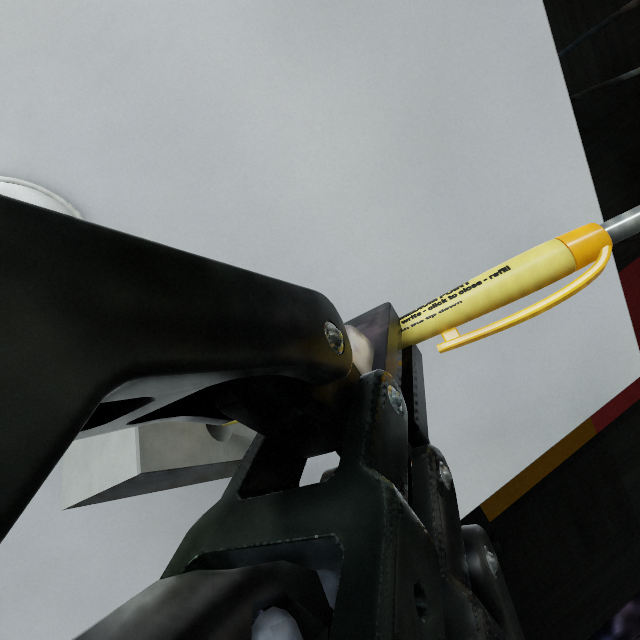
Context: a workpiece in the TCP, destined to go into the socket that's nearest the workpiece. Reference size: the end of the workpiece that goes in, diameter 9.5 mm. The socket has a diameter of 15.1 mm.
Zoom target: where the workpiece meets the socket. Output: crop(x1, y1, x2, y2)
crop(160, 380, 260, 480)
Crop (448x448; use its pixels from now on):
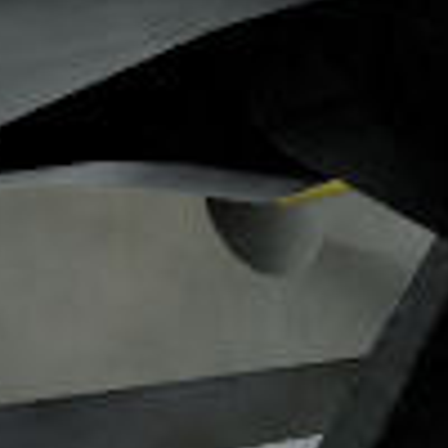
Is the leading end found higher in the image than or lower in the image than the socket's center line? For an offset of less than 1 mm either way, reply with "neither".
neither
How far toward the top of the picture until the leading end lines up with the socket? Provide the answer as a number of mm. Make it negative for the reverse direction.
0.0
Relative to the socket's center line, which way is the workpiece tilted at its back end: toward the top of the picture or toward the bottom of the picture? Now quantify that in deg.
0 degrees
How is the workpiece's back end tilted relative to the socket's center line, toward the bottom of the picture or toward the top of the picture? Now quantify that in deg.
0 degrees
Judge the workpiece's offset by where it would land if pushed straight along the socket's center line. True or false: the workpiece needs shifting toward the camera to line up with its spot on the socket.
False
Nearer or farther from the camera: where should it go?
farther
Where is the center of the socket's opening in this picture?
x=266, y=188
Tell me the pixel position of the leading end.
x=277, y=183
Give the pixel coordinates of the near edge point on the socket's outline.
x=209, y=216
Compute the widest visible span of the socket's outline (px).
175 px
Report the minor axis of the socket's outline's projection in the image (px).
119 px
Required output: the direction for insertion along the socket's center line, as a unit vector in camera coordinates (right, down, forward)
[-0.84, 0.46, 0.30]
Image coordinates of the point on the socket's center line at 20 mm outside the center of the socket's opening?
x=445, y=102
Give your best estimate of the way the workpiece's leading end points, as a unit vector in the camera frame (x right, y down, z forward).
[-0.83, 0.46, 0.32]
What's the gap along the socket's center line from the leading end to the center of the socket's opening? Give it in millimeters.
4.8 mm
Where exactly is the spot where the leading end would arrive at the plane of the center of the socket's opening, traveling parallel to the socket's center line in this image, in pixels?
x=235, y=204
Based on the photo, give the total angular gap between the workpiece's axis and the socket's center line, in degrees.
1 degree
